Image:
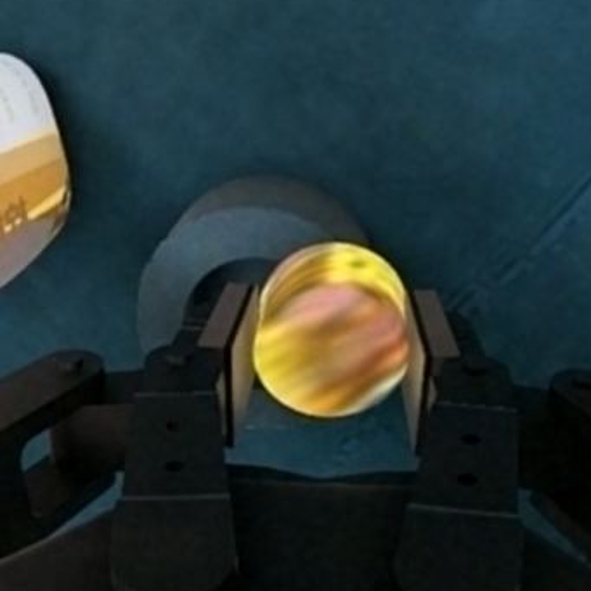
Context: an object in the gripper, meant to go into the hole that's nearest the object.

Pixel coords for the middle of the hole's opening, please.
(255, 326)

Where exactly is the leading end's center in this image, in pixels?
(332, 308)

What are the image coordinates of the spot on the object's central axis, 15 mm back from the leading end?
(330, 340)

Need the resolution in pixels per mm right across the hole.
3.8

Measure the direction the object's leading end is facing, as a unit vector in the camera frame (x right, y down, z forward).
[0.07, -0.29, 0.96]

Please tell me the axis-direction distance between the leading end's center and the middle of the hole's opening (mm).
13

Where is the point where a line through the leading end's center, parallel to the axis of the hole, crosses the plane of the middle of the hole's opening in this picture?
(333, 287)

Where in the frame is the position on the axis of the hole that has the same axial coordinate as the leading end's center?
(248, 349)

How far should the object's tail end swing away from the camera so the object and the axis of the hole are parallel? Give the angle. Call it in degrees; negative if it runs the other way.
-4.7

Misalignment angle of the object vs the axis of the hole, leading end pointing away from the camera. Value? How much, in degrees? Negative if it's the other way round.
-4.7

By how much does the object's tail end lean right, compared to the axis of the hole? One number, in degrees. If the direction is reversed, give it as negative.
-0.1

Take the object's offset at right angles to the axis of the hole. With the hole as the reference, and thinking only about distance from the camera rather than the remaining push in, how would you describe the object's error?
Closer to the camera than the target

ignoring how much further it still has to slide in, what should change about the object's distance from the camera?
make it farther
